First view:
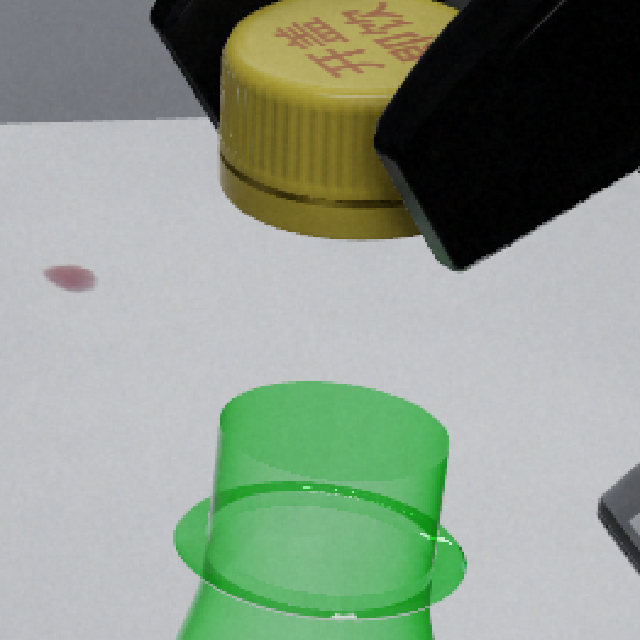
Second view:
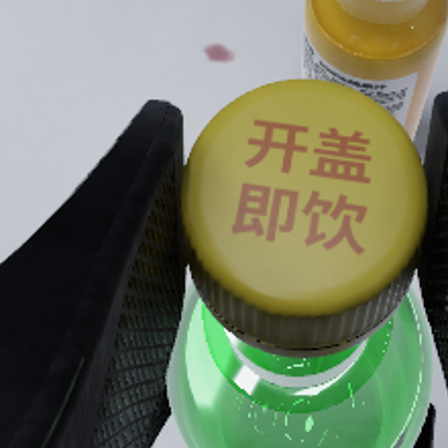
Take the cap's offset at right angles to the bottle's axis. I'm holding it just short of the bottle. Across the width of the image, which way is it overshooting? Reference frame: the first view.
To the left.

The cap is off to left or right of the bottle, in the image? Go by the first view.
Left

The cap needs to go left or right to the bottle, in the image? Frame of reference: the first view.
Right

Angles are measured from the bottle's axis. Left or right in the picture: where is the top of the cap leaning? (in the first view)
Left

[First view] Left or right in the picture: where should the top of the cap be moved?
Right

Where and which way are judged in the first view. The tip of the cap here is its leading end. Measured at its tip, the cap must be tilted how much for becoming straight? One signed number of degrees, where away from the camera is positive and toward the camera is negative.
-4°
